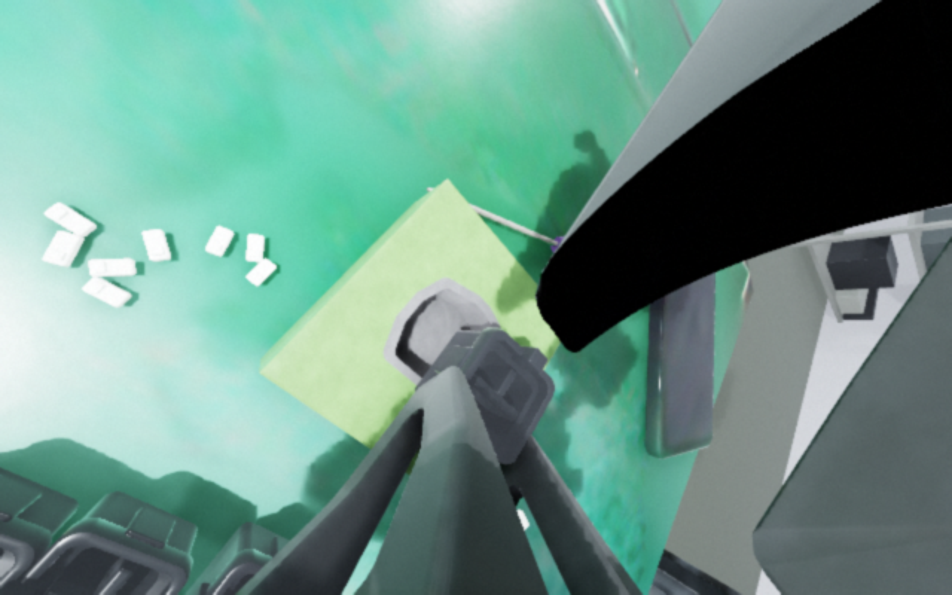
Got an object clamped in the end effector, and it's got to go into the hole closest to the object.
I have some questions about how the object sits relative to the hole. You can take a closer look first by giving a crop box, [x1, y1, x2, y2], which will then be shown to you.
[270, 210, 600, 540]
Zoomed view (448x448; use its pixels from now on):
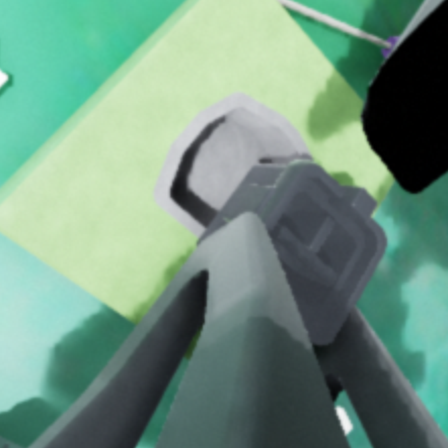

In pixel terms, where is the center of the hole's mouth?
(246, 184)

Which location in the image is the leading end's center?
(263, 235)

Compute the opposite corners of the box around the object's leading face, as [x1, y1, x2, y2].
[189, 158, 324, 311]

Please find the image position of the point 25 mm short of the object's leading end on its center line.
(324, 255)

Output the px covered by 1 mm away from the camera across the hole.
3.6

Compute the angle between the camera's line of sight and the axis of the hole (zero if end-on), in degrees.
27.9°

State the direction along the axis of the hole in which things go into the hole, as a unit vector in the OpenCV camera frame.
[-0.52, 0.04, 0.85]

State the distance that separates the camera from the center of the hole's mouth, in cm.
11.8 cm

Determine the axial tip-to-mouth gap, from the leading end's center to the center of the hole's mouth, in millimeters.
2.3 mm

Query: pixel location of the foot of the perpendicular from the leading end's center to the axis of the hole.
(250, 185)

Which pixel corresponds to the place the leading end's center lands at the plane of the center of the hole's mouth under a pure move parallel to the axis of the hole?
(258, 233)

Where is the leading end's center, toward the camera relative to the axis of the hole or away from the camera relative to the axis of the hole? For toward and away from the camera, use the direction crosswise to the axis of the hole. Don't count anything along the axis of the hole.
Away

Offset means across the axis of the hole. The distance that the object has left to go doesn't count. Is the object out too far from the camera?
Yes

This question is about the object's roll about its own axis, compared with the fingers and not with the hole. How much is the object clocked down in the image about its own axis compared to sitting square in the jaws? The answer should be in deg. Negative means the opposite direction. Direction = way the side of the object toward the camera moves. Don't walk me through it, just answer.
1.0

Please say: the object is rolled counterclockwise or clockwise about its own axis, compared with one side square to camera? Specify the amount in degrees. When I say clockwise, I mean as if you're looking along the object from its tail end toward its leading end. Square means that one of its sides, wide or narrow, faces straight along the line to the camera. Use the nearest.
Clockwise, 19.6°

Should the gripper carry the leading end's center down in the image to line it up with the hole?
No

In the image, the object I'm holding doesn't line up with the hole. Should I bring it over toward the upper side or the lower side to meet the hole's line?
upper

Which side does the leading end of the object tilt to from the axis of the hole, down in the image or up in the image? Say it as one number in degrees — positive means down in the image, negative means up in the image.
0.5
